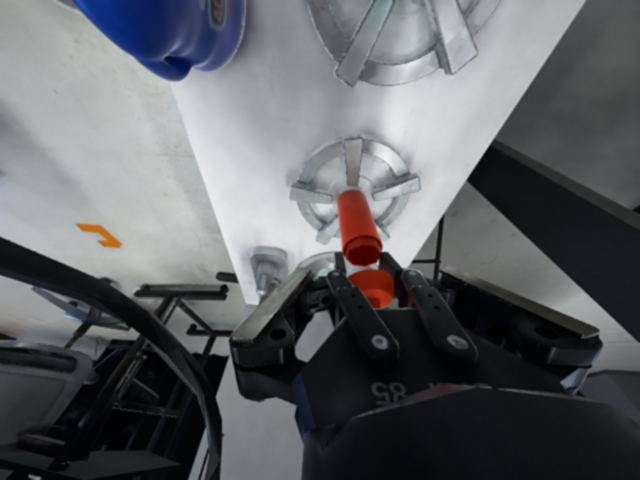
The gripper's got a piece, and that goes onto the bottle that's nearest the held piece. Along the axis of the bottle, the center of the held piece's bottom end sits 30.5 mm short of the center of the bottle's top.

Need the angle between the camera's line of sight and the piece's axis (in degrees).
58°
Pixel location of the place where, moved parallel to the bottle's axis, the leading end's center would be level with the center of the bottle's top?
[362, 252]
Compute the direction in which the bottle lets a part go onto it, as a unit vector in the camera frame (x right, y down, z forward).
[0.04, -0.70, 0.71]
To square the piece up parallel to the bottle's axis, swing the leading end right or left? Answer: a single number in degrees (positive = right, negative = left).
1
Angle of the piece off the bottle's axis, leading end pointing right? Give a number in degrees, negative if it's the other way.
-1
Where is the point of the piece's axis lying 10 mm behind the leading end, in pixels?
[369, 297]
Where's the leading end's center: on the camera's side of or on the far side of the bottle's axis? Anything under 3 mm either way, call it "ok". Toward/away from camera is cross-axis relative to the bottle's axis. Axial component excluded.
camera's side
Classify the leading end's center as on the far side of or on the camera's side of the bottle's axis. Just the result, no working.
camera's side
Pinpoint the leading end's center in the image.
[367, 284]
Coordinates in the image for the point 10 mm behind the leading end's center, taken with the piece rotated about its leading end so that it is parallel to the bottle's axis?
[369, 297]
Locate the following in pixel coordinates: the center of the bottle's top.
[363, 256]
